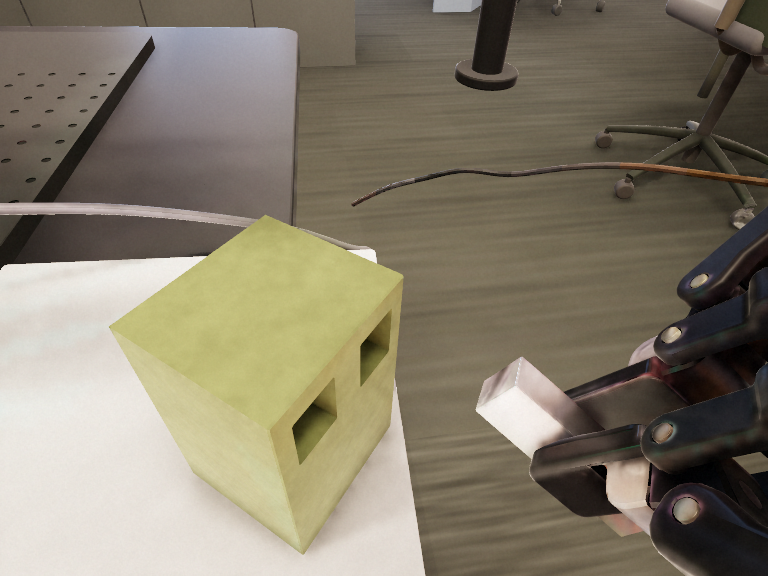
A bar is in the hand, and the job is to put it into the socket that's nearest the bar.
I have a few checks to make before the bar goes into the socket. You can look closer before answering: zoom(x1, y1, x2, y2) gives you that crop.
zoom(320, 200, 660, 540)
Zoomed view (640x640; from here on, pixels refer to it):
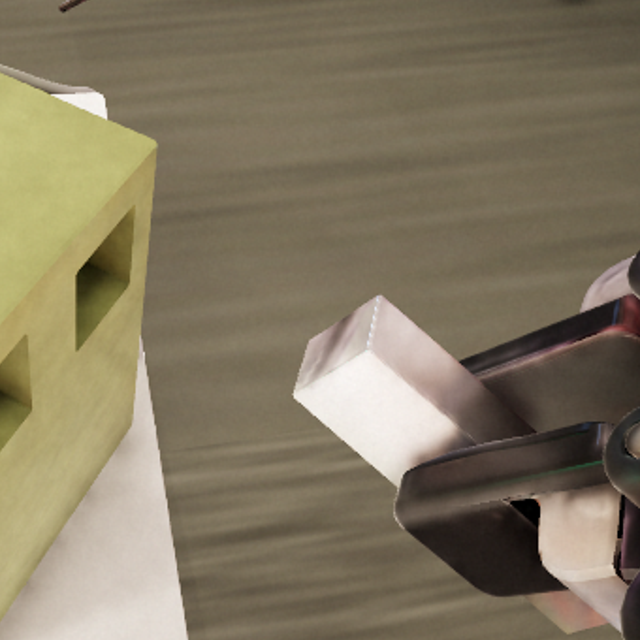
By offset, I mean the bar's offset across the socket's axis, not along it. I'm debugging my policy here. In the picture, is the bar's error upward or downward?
Upward
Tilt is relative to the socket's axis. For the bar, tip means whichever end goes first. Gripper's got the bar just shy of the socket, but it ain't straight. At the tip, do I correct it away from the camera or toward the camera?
Away
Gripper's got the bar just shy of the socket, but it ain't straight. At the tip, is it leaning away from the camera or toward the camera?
Toward
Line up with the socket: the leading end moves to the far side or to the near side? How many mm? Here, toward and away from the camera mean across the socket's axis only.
Near side, 7 mm
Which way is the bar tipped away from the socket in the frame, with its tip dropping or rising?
rising
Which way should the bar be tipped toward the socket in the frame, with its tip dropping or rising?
dropping
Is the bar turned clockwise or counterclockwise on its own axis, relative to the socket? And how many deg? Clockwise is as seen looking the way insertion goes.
Clockwise, 12.1 degrees
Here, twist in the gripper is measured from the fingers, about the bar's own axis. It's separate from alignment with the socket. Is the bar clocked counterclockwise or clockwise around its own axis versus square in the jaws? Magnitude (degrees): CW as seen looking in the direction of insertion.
Clockwise, 10.7 degrees
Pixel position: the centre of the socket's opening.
(105, 279)
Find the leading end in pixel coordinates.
(334, 343)
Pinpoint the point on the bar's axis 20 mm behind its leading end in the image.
(430, 428)
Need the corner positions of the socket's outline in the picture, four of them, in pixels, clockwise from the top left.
(135, 202), (129, 284), (75, 354), (75, 273)
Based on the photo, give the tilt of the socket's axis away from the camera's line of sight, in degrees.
71.7 degrees
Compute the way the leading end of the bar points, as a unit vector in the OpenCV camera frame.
[-0.75, -0.66, -0.06]
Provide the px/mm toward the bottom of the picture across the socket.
6.4
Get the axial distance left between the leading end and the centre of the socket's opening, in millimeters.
35 mm
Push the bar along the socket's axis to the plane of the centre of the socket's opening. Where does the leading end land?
(136, 246)
